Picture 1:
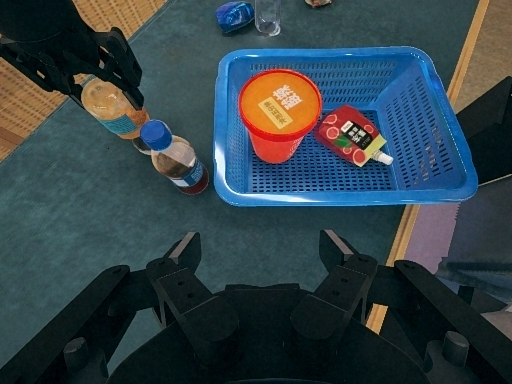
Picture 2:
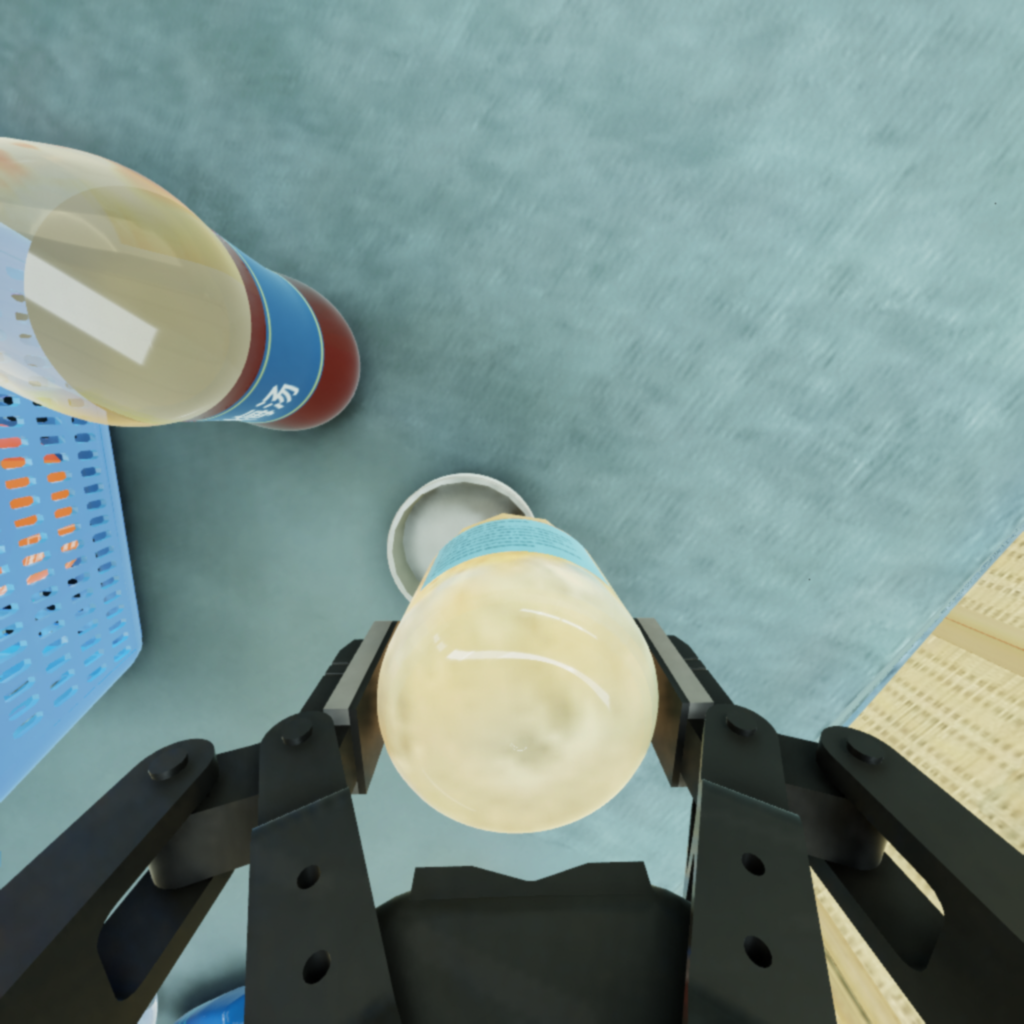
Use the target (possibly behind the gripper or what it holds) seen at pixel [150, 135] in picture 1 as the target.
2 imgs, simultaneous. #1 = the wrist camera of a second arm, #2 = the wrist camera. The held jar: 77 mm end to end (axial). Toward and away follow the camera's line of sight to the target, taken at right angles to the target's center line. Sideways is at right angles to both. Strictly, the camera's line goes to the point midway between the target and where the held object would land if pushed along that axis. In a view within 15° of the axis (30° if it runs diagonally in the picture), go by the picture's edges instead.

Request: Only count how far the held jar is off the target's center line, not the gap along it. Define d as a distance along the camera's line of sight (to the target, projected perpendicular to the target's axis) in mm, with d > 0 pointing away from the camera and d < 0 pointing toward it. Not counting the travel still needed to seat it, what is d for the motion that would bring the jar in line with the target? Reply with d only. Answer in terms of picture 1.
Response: -19.7
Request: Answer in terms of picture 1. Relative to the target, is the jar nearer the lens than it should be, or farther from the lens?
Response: Farther
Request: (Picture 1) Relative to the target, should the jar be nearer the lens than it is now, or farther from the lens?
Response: Nearer
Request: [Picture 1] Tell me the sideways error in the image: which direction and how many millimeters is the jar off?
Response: Left, 10.6 mm
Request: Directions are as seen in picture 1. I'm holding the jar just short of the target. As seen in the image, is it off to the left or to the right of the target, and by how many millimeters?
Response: To the left, 10.6 mm
